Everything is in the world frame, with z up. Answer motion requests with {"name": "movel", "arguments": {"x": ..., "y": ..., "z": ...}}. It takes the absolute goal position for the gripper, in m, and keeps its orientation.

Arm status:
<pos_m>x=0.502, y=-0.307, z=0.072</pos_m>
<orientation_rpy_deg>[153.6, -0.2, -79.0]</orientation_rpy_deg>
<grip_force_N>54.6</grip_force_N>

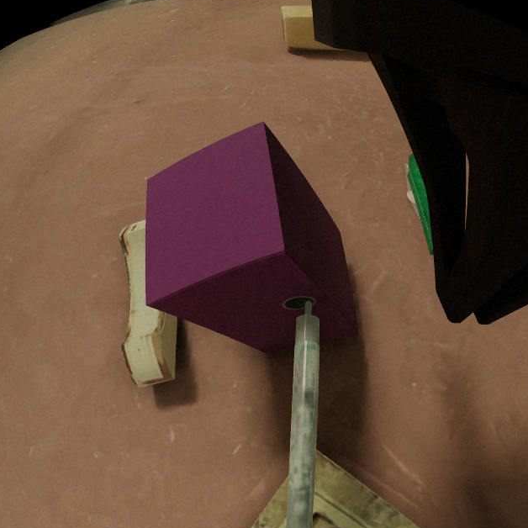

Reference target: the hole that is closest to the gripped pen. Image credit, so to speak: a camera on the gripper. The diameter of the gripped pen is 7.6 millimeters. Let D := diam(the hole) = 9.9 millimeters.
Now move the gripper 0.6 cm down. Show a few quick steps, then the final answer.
Now at x=0.502, y=-0.307, z=0.072
Move by x=0.000, y=0.000, z=-0.006
x: 0.502 + 0.000 = 0.502
y: -0.307 + 0.000 = -0.307
z: 0.072 - 0.006 = 0.066
So: {"name": "movel", "arguments": {"x": 0.502, "y": -0.307, "z": 0.066}}
